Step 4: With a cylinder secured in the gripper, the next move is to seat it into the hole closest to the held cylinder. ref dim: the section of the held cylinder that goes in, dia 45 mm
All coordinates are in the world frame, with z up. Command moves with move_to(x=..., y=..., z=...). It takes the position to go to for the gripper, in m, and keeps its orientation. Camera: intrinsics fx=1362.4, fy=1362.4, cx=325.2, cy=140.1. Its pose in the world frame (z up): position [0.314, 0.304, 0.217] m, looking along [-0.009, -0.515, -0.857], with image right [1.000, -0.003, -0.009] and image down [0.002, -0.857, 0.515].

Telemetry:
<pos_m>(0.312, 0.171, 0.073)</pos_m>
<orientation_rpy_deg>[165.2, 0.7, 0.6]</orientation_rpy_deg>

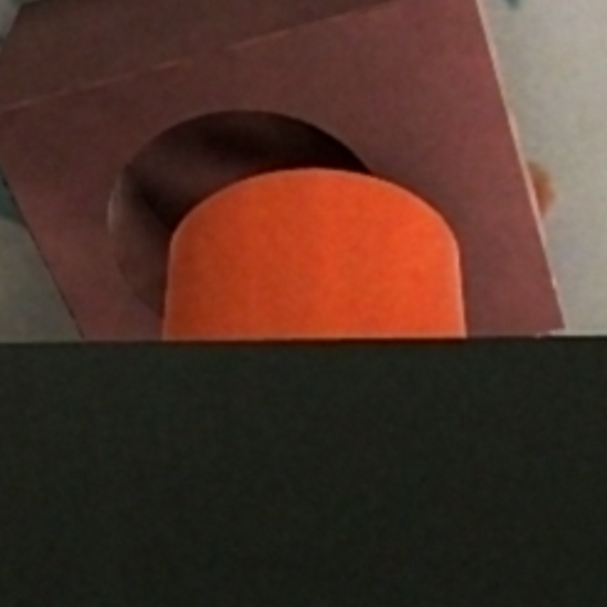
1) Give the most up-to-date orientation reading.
[165.2, 0.7, 0.6]
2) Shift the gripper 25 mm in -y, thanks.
move_to(x=0.312, y=0.146, z=0.073)
